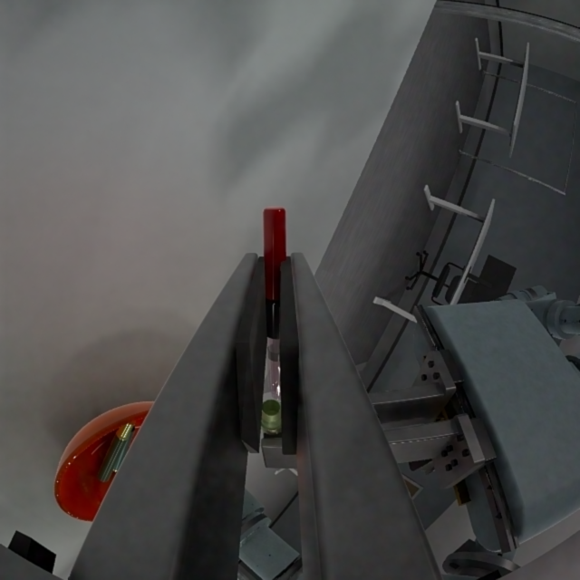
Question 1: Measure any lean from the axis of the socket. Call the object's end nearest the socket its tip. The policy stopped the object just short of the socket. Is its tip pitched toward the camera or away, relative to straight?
Its tip is pitched toward the camera.

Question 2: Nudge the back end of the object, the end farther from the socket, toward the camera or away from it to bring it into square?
Toward the camera

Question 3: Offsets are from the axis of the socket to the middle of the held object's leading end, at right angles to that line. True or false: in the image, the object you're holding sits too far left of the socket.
False

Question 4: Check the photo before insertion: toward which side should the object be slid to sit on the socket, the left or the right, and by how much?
The left, 3 mm

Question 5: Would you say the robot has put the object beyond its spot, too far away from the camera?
Yes
